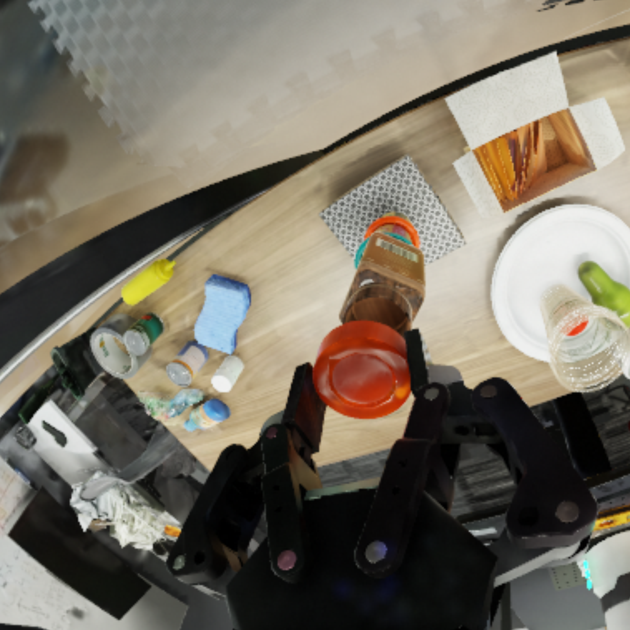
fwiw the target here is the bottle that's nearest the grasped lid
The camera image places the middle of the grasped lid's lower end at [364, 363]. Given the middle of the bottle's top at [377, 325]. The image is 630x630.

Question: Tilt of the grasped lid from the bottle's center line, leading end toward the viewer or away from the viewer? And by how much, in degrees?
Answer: Away, 3.1°
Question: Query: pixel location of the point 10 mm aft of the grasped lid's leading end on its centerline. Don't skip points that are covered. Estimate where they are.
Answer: [363, 375]
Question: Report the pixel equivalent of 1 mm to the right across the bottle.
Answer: 1.9
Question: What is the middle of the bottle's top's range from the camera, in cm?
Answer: 20.8 cm
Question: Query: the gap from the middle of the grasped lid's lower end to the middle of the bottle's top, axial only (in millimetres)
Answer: 36 mm
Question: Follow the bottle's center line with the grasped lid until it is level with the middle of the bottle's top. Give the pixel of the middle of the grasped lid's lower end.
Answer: [372, 325]
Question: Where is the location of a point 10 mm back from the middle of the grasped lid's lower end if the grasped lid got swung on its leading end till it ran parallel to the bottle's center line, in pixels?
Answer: [362, 376]
